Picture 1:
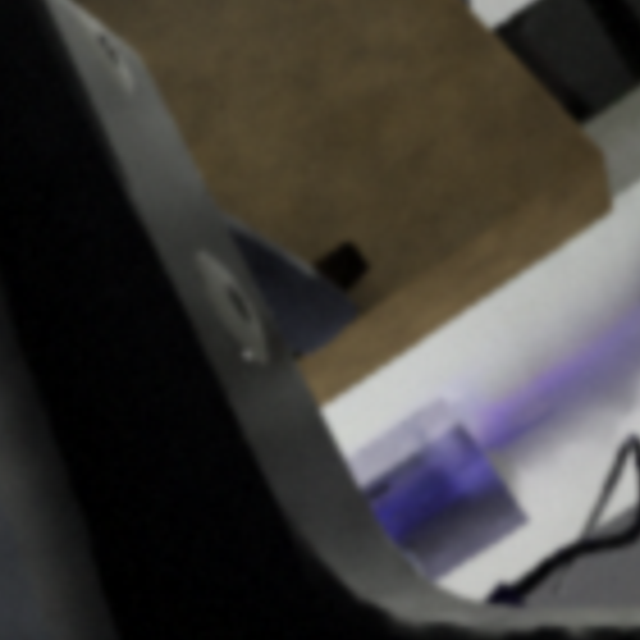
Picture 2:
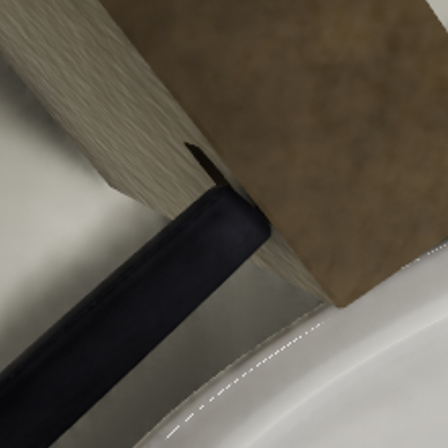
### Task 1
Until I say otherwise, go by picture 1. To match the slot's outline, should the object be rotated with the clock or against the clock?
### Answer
with
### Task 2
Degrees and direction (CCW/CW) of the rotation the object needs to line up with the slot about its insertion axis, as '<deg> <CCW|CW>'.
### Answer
5 CW
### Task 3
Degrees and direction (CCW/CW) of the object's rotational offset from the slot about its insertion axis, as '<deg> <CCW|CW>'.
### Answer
5 CCW
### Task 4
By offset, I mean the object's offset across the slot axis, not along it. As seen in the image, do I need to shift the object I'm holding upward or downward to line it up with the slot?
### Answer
upward
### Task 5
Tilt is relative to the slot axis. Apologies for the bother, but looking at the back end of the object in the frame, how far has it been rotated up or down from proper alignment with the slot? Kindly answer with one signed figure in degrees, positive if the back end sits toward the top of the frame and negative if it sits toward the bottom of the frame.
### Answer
-4°
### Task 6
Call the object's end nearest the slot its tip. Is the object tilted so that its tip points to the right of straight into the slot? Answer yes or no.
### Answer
yes
